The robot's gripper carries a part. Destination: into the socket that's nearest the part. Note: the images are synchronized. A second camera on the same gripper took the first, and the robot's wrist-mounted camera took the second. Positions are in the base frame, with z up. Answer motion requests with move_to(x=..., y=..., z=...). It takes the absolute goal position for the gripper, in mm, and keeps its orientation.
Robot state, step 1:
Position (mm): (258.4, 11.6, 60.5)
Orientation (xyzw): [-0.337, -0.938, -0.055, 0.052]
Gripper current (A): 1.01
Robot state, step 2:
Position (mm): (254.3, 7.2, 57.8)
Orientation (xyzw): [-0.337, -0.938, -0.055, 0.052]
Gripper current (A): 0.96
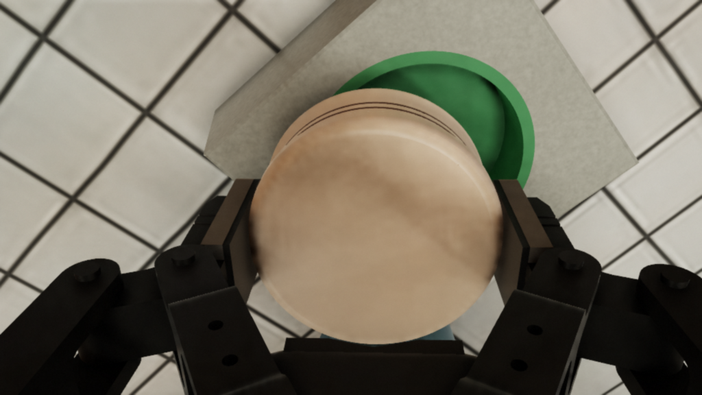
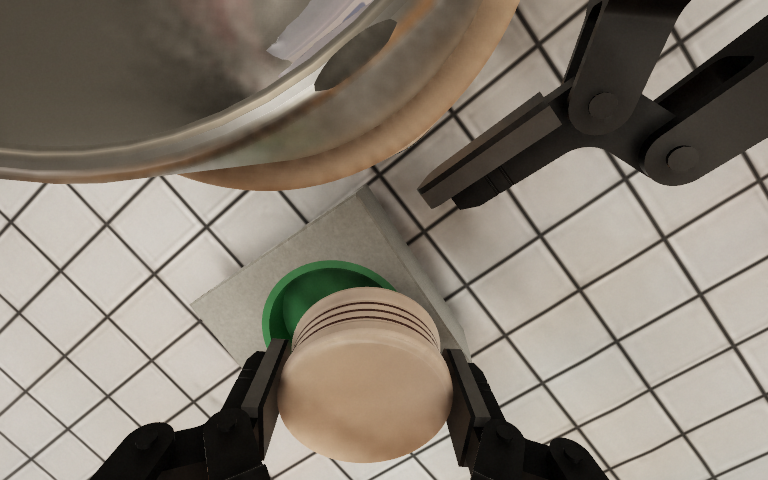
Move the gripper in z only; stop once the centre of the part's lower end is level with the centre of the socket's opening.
move_to(x=254.3, y=7.2, z=44.7)
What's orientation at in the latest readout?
[-0.337, -0.938, -0.055, 0.052]
